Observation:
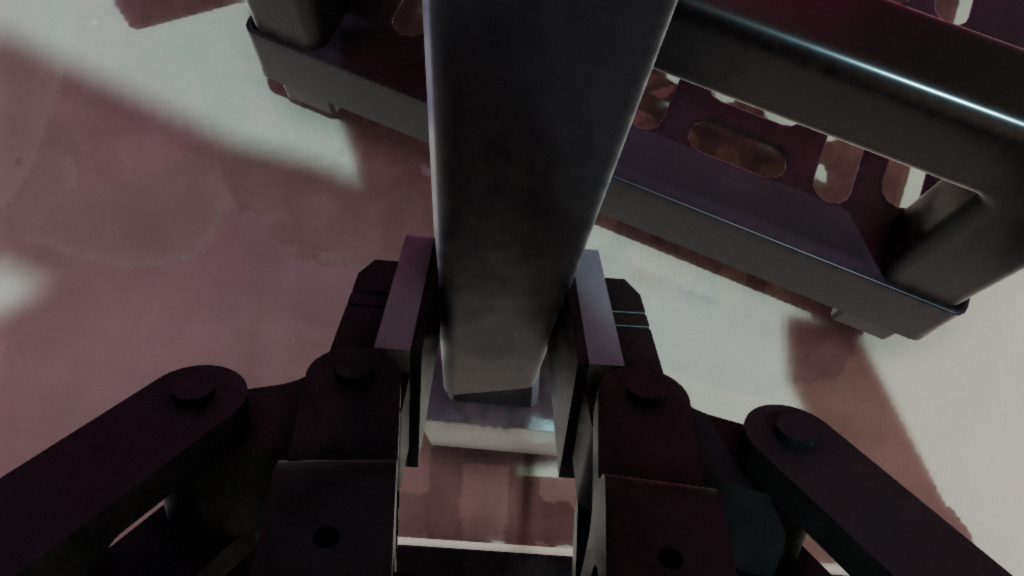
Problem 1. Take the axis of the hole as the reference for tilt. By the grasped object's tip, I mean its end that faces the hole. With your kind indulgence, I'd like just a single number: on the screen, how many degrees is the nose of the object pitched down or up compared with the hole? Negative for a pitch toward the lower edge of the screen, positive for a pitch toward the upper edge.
-4°

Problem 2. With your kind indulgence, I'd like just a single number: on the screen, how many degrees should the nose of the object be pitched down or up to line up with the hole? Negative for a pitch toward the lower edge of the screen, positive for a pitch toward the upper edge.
+4°

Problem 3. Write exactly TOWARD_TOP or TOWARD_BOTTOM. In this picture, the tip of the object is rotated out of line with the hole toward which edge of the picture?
TOWARD_BOTTOM

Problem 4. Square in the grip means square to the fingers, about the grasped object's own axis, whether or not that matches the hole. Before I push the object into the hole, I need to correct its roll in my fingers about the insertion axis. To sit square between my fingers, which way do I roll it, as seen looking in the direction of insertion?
Clockwise

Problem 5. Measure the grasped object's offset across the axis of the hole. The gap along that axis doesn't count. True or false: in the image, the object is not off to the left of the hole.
False

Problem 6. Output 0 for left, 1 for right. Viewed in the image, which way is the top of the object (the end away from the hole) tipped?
1

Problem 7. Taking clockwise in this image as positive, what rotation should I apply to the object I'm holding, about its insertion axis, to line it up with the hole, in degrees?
+11°
